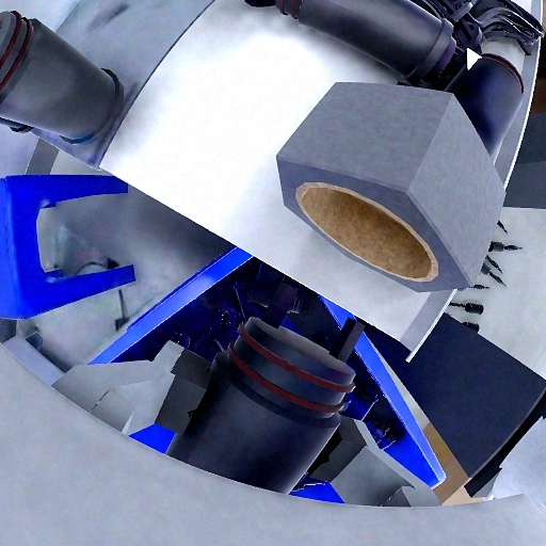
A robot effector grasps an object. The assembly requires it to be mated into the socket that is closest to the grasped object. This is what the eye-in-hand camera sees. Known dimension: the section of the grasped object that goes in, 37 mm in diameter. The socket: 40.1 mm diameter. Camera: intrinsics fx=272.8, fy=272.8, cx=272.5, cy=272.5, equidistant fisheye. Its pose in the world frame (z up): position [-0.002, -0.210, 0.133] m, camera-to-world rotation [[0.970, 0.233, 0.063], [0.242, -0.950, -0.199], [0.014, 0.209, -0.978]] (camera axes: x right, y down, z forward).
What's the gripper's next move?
Swing the object's rear end 6° to the left, pivoting on its leading end. Shift the object 7.6 mm nearer to the camera. Then slide it straight in.
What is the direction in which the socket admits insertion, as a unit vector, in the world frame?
[0.34, 0.92, -0.20]
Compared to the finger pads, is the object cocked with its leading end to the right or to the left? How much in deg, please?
1° right
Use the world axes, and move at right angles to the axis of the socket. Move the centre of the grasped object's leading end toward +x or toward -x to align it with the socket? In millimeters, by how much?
2.3 mm -x
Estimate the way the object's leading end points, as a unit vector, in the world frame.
[0.26, 0.94, -0.24]
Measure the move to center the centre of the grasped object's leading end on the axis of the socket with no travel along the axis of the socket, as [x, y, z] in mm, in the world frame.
[-2.3, 2.4, 6.8]
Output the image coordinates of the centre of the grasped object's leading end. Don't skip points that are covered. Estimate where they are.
[324, 304]
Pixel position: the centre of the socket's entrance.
[364, 237]
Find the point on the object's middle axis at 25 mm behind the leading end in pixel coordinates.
[282, 380]
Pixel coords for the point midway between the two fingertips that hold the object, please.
[261, 402]
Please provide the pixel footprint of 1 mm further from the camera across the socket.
1.2
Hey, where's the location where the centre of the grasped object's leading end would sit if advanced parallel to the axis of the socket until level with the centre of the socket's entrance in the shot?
[361, 245]
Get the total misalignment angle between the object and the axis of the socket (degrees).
6
